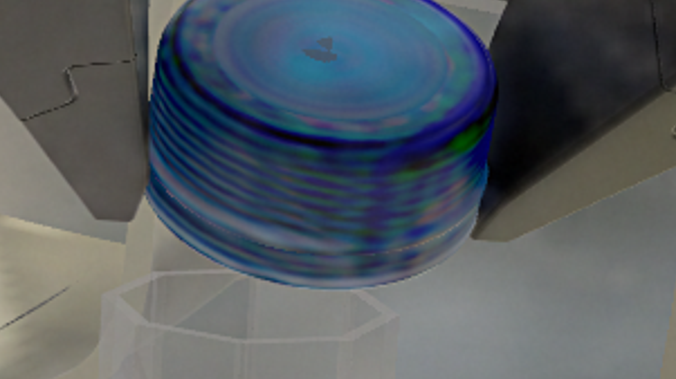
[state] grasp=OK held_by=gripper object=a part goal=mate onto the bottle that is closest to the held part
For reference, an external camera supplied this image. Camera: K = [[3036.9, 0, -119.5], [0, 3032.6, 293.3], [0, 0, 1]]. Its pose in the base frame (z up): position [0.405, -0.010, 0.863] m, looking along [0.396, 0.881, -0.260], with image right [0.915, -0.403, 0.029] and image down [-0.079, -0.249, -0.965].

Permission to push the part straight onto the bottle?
Not yet. Swing the part's top 4° to the left and 23° away from the viewer, pivoting on its lower end. Move the part 5 mm to the left and 9 mm toward the viewer. Then push it straight on.

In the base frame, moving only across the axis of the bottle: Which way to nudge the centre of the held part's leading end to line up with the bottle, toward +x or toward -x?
-x

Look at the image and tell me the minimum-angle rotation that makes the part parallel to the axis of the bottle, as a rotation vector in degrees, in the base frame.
[-22, 8, 0]

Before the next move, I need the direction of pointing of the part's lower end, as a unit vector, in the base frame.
[0.14, 0.37, -0.92]
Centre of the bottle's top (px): (249, 304)
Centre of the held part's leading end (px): (307, 187)
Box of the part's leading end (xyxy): [138, 91, 475, 292]
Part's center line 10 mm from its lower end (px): (321, 102)
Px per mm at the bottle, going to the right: 10.8
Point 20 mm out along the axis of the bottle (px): (262, 94)
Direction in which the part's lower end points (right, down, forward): [-0.05, 0.78, 0.62]
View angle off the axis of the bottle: 75°
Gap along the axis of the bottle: 9 mm
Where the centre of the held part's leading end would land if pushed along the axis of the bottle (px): (300, 282)
